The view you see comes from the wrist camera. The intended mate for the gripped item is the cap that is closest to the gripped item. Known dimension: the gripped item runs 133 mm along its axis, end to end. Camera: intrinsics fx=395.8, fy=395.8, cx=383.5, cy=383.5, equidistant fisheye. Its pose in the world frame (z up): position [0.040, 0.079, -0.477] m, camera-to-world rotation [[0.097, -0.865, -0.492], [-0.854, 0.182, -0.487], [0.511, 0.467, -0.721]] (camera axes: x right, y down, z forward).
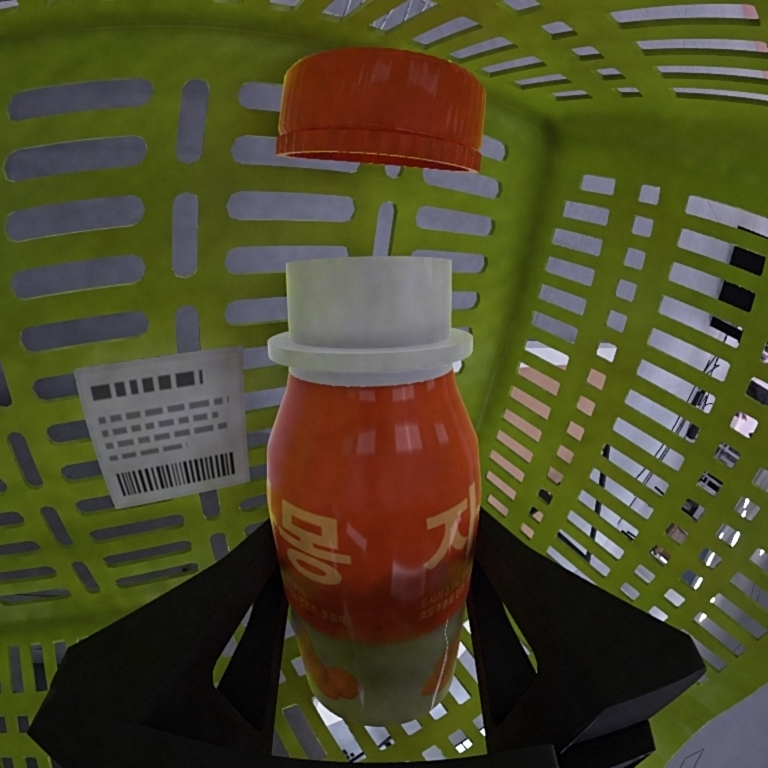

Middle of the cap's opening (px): (377, 160)
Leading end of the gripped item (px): (368, 260)
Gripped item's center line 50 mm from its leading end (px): (373, 479)
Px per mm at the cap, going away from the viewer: 0.3
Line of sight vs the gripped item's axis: 88°
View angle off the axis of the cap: 87°
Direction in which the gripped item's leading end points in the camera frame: [-0.01, -0.96, -0.27]
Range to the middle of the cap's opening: 8.1 cm
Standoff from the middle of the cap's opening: 21.0 mm
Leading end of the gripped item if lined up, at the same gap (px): (368, 261)
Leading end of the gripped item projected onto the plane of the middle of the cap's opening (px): (377, 160)
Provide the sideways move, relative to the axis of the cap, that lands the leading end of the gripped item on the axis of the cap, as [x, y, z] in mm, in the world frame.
[0.0, 0.1, 0.2]
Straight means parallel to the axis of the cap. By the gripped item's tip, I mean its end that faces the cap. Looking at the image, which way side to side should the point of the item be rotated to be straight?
Right
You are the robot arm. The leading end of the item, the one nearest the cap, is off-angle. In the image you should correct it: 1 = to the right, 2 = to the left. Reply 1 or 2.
1
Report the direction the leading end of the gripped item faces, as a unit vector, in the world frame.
[0.96, -0.03, -0.27]
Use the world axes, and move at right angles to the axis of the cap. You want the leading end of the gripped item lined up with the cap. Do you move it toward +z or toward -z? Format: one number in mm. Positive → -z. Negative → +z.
-0.2
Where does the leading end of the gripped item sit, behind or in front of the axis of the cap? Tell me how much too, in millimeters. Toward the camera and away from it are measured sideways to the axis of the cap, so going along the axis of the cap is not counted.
Can't tell exactly from this view: somewhere between 2.0 mm in front and 15.0 mm behind. A closer look or another angle would help.
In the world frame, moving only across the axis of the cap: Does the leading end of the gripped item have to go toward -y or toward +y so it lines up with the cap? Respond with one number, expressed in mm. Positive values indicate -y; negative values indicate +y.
-0.1
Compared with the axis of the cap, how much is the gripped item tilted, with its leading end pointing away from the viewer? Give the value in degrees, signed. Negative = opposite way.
14
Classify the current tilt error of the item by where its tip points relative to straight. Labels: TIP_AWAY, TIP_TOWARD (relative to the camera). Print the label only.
TIP_AWAY
